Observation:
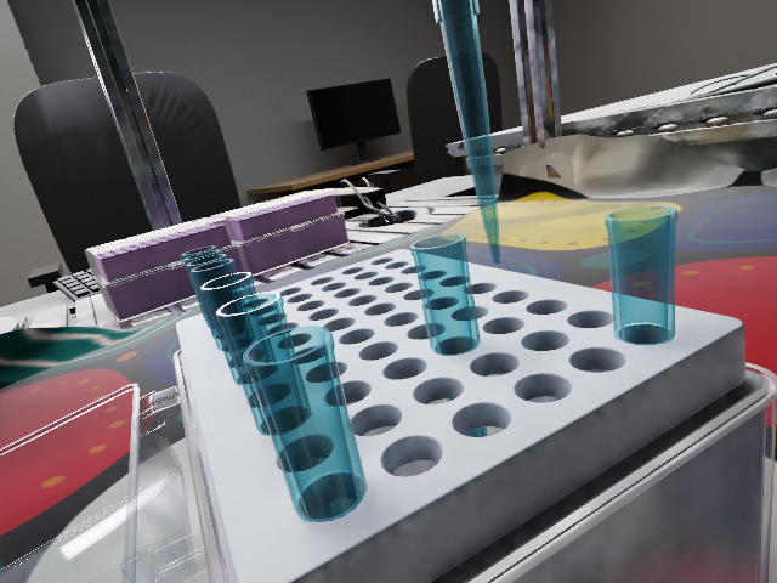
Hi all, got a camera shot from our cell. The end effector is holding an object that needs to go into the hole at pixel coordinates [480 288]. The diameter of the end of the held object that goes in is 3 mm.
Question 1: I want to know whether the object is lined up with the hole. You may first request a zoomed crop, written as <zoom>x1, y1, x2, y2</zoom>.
<zoom>390, 110, 620, 340</zoom>
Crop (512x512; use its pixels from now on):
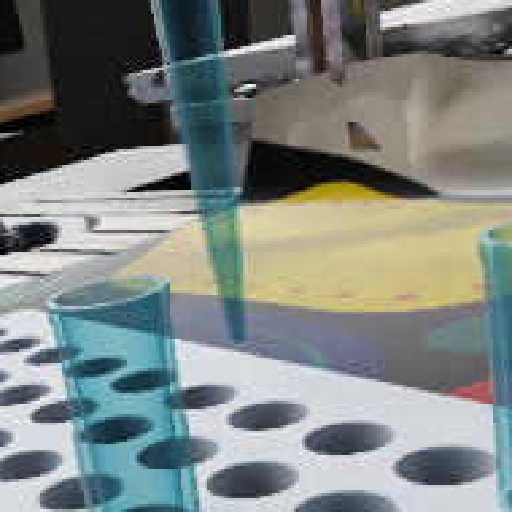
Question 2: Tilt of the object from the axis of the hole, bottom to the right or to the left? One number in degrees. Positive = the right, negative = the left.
0
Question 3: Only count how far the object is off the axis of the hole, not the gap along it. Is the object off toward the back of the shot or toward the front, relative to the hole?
Toward the back
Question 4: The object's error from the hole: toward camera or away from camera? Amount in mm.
Away from camera, 2.8 mm.
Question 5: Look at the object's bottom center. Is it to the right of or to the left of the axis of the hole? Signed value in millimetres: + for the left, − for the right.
-4.7
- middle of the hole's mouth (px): (201, 396)
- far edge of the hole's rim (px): (200, 384)
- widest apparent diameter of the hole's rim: 74 px
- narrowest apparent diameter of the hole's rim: 23 px
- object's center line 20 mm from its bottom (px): (208, 150)
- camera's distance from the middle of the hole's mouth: 11.4 cm
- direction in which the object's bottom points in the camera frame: [0.22, 0.93, 0.29]
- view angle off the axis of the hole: 71°
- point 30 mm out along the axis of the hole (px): (152, 101)
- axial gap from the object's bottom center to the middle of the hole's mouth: 4.1 mm
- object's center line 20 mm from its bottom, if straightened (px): (209, 150)
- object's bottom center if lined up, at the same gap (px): (194, 358)
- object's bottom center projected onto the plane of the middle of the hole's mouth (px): (244, 380)
